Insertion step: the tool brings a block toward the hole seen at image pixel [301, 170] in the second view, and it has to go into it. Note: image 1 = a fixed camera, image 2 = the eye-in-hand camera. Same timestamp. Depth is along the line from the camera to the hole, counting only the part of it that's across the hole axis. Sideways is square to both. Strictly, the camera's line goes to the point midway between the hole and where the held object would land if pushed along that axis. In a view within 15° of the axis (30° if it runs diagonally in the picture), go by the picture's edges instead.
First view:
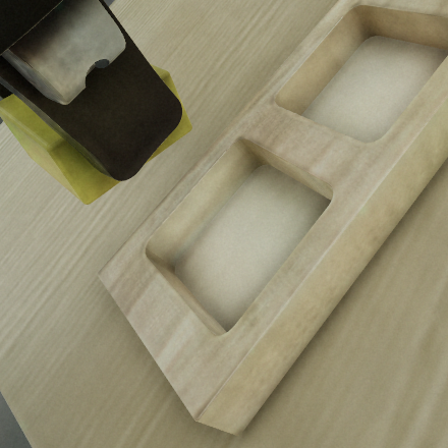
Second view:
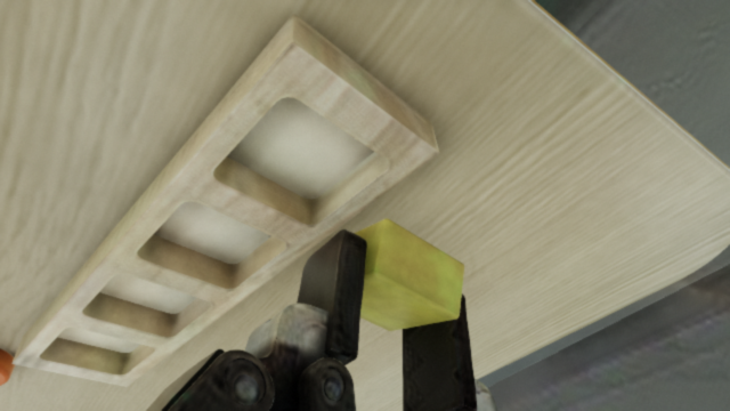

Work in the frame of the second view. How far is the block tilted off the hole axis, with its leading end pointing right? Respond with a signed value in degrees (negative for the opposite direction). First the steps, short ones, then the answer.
Leading end at (393, 253)
10 mm back along its center line: (387, 284)
If it were straight, that would be at (397, 282)
The difference has a component of 9.6 px left
At about 3.41 px/mm, that's 9.6 / 3.41 = 2.8 mm
Its tail end leans asin(2.8 / 10) = 16° that way, so its leading end points right
=> +16
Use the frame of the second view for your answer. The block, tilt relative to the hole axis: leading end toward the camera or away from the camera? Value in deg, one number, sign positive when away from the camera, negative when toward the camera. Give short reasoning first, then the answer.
If it were straight, the block would be seen about 55° from end-on
It's seen about 64° from end-on
Its tail end leans 64 - 55 = 9° away from the camera, so its leading end points toward the camera
=> -9
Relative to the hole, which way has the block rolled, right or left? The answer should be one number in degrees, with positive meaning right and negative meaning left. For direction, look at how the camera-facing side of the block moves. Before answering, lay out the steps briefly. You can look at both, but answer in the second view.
Across its leading end, its midline runs from (353, 231) to (430, 274)
Matched to the hole, that would run from (356, 230) to (426, 275)
So it's rolled about 6° left
=> -6
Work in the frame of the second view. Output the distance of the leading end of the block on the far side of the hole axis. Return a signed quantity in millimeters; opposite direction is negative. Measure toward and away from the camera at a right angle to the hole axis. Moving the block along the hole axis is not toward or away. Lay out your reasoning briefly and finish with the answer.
The second view: leading end at (393, 253), hole at (301, 170)
The first view: leading end at (111, 145), hole at (231, 222)
Let g be the gap along the axis, d the offset away from the second view's camera, and s the offset to the right in the second view
s ≈ 25.9 mm
In the second view it looks 24.6 mm out along the axis: 0.7 g + 0.71 d - 0.09 s = 24.6
In the first view it looks 4.9 mm across the axis (down is positive): -0.69 d + 0.72 s = 4.9
Solving: g = 18.3 mm, d = 19.9 mm
=> +19.9
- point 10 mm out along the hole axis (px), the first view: (205, 200)
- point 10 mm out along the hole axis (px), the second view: (300, 195)
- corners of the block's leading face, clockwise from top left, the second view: (325, 244), (387, 215), (466, 263), (398, 283)
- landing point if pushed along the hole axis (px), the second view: (387, 208)
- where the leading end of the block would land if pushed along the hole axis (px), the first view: (159, 184)
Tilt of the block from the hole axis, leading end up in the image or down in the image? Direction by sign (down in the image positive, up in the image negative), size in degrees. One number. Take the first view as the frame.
+18
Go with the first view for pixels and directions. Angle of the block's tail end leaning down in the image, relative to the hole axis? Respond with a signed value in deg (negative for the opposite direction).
-18
